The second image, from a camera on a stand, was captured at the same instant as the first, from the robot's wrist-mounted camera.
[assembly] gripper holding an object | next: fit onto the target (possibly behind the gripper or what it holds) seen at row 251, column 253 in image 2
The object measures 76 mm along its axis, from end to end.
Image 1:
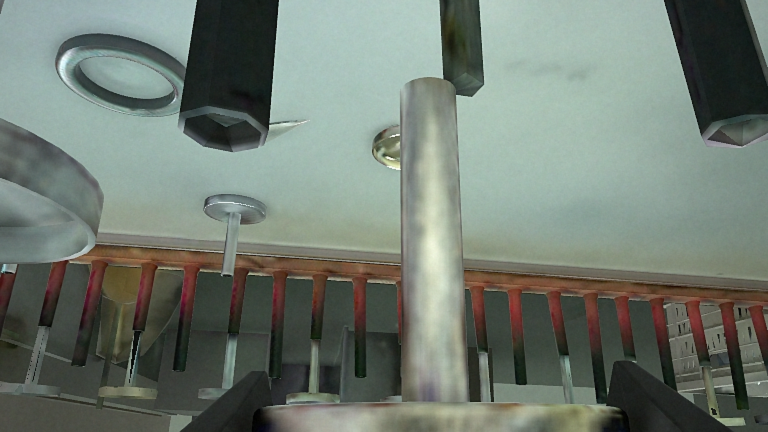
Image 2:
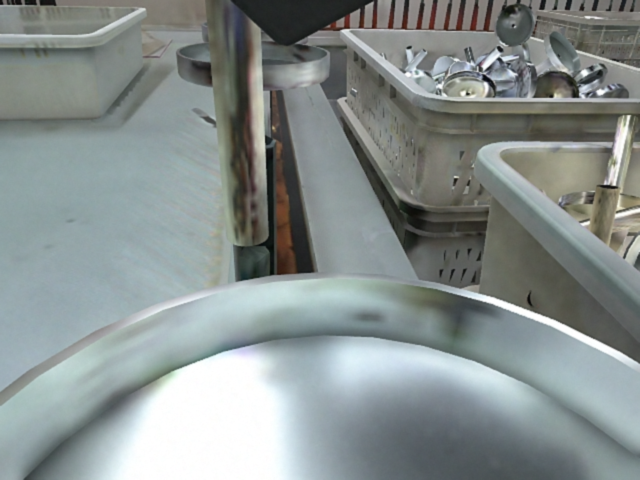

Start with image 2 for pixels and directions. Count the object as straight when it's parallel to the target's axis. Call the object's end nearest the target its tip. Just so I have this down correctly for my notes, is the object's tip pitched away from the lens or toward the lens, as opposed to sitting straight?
Away
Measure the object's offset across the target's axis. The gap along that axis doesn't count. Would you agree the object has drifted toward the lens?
No
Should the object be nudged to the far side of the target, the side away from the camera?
No
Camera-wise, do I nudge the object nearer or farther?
nearer
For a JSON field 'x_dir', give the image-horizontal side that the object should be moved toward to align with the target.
right
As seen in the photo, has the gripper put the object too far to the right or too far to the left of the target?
It has put it too far to the left.
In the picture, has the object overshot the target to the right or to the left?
It has overshot to the left.
